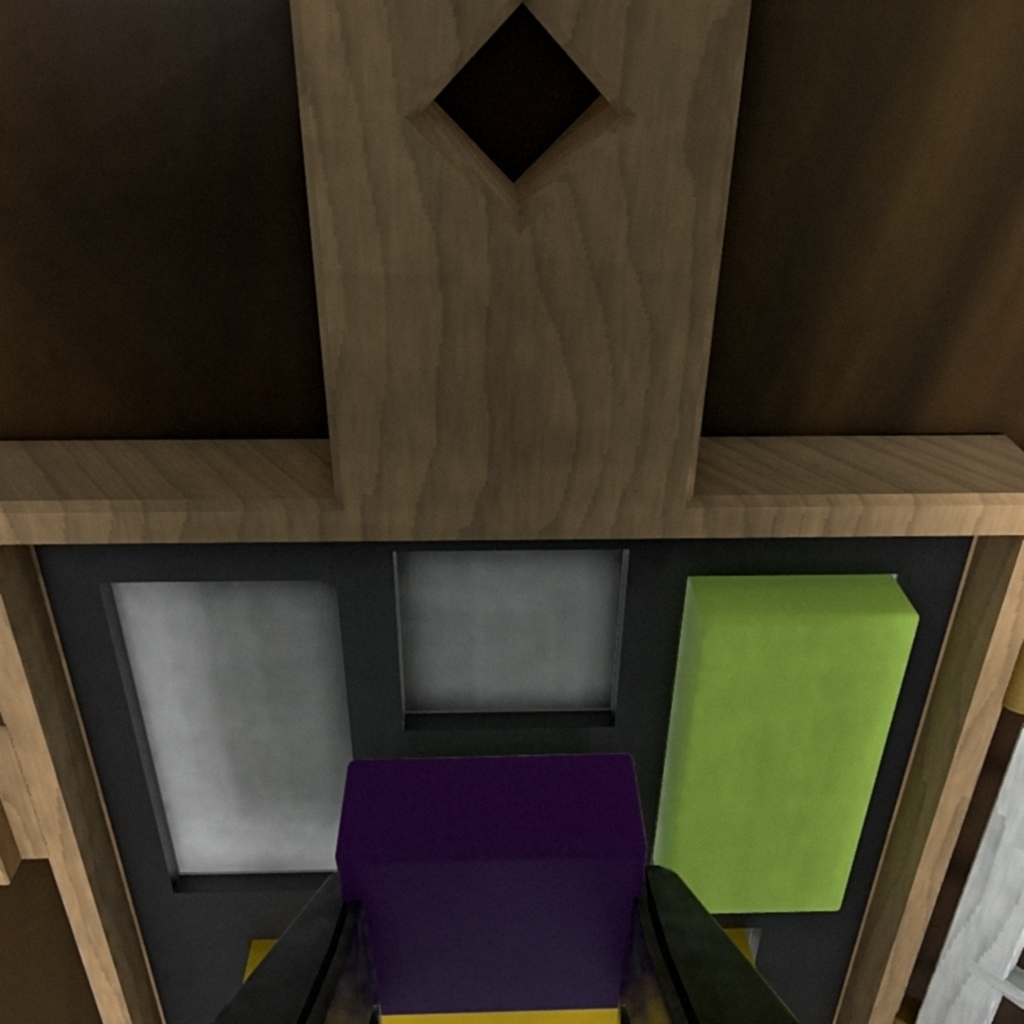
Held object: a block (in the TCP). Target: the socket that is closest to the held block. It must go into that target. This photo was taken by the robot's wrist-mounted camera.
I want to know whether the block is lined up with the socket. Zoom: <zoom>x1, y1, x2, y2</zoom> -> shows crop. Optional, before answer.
<zoom>170, 394, 800, 1024</zoom>
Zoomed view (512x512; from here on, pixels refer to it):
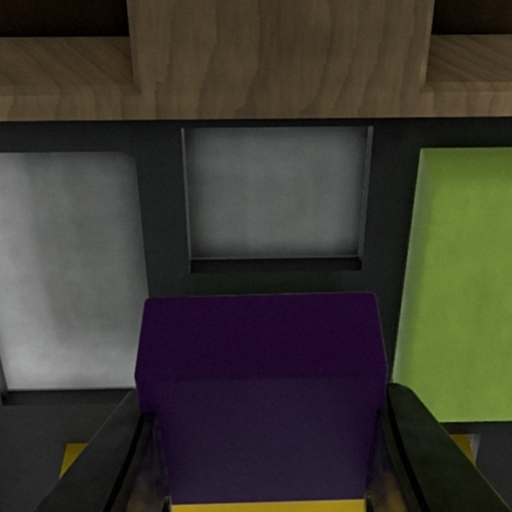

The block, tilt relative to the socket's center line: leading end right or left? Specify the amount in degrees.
Right, 1°

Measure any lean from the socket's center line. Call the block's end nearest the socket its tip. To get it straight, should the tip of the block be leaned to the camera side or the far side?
Lean it 6° to the far side.

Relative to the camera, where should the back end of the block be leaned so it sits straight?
Toward the camera

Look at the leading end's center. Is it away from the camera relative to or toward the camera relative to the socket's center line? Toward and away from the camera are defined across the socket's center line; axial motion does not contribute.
Toward
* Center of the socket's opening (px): [276, 203]
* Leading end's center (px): [262, 362]
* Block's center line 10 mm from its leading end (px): [263, 436]
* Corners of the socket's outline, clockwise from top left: [180, 127], [374, 125], [361, 271], [189, 274]
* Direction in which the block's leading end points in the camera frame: [-0.02, -0.59, 0.81]
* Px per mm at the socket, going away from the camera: 4.9
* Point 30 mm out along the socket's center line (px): [284, 345]
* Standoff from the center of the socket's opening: 33 mm
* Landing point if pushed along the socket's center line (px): [259, 201]
